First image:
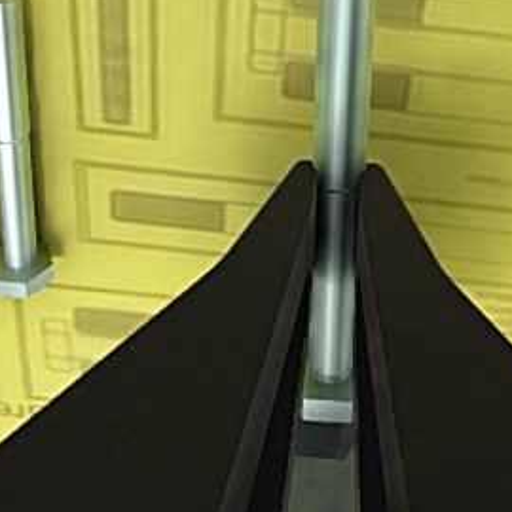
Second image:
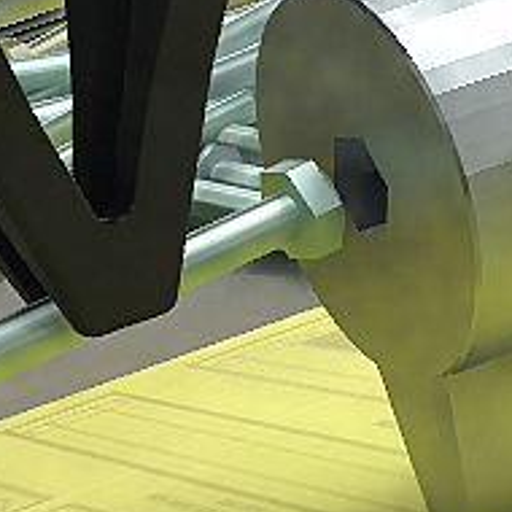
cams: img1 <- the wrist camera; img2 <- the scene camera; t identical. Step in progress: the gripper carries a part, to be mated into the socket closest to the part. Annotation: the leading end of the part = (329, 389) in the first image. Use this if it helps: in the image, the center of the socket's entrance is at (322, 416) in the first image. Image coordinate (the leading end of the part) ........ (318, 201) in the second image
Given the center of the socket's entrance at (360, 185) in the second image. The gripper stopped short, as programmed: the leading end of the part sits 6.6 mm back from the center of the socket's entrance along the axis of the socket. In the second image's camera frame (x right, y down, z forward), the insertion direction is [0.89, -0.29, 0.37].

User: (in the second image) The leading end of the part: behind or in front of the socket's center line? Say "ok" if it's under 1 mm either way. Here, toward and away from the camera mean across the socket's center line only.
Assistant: ok
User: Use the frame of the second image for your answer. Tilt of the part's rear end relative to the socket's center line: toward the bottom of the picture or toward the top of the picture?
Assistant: Down
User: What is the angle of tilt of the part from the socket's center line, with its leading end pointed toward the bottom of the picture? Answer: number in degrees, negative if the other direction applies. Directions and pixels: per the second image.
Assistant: -5
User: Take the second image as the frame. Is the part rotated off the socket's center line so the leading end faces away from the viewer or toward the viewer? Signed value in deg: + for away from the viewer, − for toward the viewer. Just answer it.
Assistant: +2
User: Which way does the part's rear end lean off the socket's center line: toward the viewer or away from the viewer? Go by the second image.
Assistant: Toward
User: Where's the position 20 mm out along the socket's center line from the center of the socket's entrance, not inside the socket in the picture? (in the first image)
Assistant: (332, 334)
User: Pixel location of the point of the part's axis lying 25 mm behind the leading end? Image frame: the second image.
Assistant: (171, 269)
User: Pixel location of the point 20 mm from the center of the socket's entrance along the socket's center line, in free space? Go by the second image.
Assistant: (237, 227)
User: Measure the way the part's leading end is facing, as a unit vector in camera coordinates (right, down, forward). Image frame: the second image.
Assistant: [0.84, -0.36, 0.40]
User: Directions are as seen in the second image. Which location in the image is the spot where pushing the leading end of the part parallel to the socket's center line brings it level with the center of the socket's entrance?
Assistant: (358, 187)
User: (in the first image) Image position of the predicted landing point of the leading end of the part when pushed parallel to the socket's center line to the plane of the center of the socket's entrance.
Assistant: (326, 414)
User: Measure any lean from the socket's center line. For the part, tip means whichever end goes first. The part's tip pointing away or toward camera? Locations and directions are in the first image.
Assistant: toward
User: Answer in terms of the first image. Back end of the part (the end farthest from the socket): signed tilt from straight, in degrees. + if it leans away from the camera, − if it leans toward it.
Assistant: 5°
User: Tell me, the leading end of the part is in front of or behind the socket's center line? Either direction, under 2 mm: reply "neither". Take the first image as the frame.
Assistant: neither
